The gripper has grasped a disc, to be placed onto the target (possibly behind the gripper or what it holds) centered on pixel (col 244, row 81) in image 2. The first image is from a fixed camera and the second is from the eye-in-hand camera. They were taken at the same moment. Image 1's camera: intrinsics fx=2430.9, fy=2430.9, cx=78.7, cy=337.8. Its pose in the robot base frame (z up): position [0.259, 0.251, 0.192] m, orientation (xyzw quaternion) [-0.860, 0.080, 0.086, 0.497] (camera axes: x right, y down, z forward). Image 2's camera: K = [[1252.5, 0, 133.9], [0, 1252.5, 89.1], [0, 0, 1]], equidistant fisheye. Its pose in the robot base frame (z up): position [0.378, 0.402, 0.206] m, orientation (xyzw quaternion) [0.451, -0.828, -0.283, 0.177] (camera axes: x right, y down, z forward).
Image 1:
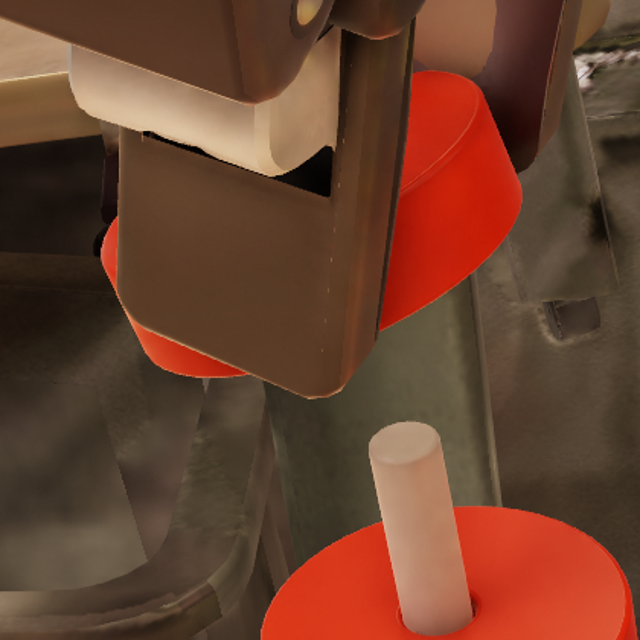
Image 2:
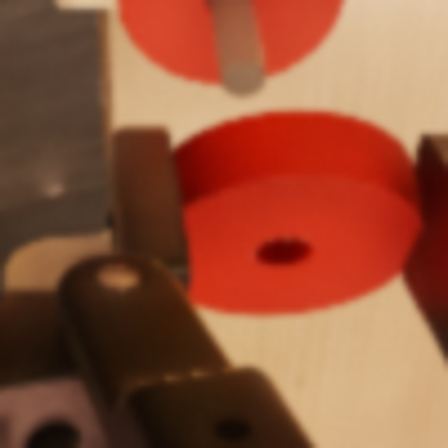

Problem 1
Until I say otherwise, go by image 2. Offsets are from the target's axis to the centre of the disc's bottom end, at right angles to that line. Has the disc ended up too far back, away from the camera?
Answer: Yes
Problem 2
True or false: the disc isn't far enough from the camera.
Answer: False
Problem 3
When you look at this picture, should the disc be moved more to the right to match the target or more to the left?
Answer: left
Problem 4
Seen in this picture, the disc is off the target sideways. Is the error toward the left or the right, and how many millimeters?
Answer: Toward the right, 2.3 mm
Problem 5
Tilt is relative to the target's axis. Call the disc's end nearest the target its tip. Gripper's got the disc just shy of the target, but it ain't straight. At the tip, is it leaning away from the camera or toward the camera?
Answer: Toward
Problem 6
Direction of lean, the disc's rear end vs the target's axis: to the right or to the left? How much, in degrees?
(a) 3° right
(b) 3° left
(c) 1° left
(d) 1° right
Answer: b
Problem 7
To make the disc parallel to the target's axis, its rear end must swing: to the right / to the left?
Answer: Right
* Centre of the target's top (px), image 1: [402, 439]
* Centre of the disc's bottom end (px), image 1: [330, 267]
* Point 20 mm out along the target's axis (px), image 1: [367, 259]
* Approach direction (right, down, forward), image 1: [0.23, 0.84, 0.49]
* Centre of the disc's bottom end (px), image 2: [280, 188]
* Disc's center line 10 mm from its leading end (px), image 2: [287, 252]
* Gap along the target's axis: 20.6 mm
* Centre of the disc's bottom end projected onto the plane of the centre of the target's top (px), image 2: [262, 92]
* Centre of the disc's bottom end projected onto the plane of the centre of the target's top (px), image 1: [369, 454]
